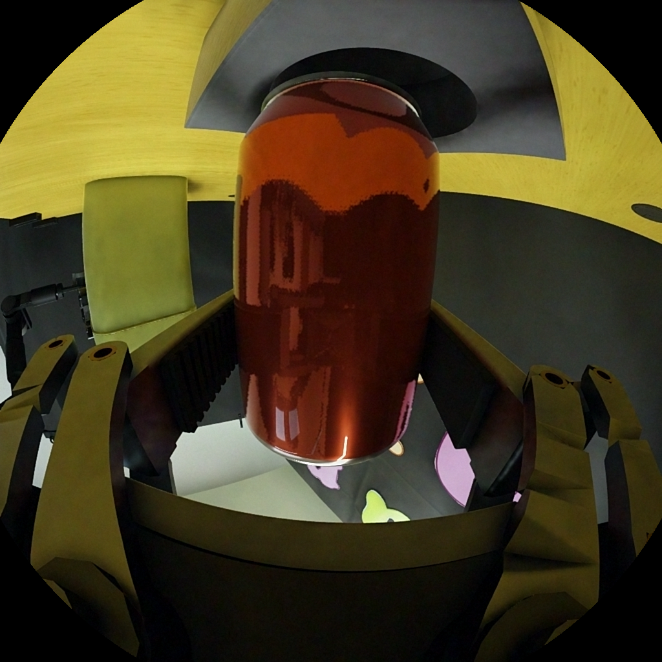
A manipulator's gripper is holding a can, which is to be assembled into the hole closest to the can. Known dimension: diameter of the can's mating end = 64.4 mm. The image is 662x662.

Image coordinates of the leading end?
(341, 115)
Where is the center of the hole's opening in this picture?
(373, 106)
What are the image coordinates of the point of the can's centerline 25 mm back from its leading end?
(338, 179)
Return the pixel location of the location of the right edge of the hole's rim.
(469, 125)
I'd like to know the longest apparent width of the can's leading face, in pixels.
160
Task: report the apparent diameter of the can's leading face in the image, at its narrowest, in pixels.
72
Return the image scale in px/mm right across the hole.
3.0
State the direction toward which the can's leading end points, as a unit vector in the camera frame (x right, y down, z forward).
[0.05, -0.95, -0.31]
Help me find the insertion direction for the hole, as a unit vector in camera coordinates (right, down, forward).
[0.06, -0.92, -0.38]
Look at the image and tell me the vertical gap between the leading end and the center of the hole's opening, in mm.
3.0
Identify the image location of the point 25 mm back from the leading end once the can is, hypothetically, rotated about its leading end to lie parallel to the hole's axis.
(336, 180)
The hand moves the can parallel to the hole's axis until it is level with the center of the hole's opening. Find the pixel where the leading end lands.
(341, 108)
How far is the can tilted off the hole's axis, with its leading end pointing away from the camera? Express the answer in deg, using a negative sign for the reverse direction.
4
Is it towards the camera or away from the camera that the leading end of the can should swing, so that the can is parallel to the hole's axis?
towards
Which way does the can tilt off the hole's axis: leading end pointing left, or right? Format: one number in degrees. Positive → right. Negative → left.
-1
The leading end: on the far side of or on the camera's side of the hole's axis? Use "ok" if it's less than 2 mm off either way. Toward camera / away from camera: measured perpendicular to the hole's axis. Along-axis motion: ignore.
far side
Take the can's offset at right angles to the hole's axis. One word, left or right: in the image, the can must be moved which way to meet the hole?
right
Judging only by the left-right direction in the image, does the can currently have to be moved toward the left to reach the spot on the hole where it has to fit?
No
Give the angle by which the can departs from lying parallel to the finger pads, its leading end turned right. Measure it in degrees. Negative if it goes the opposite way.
0
